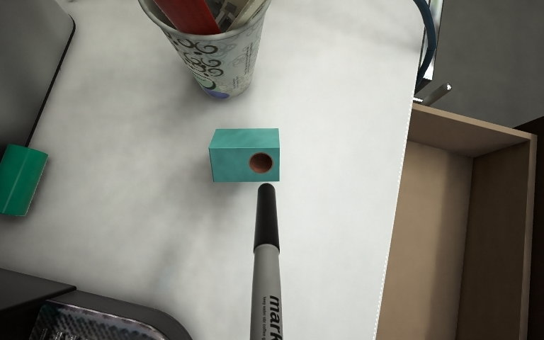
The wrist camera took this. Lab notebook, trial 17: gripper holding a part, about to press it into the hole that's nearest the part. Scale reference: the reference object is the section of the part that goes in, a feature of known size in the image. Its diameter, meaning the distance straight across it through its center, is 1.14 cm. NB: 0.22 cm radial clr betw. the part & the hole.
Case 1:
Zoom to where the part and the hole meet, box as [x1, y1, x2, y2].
[210, 150, 320, 260]
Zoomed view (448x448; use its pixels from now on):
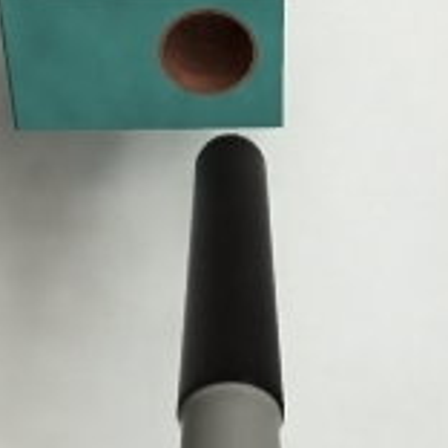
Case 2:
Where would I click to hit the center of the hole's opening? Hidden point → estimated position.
(208, 52)
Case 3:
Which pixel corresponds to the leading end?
(230, 155)
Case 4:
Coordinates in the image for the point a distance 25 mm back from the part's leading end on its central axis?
(230, 263)
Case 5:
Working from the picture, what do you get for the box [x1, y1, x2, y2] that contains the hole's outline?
[163, 12, 253, 91]
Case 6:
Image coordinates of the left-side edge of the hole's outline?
(163, 51)
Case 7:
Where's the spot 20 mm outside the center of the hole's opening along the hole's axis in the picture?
(205, 116)
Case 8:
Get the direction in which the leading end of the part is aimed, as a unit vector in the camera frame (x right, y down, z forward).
[-0.02, -0.53, 0.85]
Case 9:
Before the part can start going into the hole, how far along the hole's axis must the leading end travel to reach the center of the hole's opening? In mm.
28.3 mm
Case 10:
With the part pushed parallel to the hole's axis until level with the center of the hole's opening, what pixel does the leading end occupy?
(232, 60)
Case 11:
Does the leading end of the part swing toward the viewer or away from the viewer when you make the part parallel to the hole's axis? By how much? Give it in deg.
0°
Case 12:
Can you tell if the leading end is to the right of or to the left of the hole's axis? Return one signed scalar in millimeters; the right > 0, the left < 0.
4.2
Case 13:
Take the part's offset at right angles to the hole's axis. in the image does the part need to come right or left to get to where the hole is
left
